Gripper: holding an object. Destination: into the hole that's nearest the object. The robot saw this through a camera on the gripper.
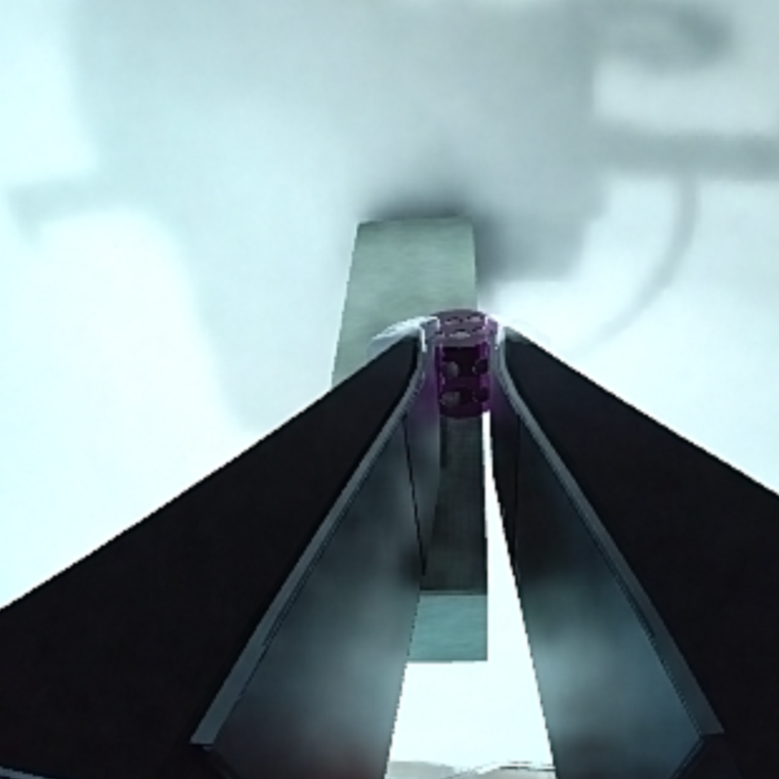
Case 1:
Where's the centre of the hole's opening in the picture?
[403, 433]
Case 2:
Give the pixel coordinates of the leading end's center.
[460, 396]
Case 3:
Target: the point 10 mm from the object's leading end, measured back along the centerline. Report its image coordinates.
[458, 338]
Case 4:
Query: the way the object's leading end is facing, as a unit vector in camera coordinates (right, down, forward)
[0.07, 0.84, 0.54]
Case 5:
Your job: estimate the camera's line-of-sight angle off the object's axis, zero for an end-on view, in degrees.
57
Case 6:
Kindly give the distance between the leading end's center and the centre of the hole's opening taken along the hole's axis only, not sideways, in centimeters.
0.49
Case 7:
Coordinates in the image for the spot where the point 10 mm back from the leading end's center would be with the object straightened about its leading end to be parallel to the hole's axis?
[458, 349]
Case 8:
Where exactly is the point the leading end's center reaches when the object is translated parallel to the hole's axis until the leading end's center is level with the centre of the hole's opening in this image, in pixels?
[461, 417]
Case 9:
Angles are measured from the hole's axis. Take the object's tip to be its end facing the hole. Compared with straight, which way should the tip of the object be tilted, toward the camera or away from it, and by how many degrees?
Away from the camera, 14°
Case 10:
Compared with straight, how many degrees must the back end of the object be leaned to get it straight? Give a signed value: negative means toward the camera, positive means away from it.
-14°
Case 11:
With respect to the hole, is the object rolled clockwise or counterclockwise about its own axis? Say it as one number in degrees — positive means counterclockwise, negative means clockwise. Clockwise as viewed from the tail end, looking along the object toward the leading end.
11
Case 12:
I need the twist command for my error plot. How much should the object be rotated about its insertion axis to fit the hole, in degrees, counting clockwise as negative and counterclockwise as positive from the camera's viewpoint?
-11°
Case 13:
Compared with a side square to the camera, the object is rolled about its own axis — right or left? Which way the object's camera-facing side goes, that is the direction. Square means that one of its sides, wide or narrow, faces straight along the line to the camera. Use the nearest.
Right
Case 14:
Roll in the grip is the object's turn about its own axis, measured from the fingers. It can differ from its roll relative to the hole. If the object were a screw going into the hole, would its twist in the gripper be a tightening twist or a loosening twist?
It would be a loosening twist of 10 degrees.
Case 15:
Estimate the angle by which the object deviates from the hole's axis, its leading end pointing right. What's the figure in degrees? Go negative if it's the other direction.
-1
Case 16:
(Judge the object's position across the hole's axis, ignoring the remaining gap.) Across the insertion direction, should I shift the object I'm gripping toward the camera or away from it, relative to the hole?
I should shift it toward the camera.
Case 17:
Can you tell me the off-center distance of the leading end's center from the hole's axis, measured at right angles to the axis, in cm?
0.96
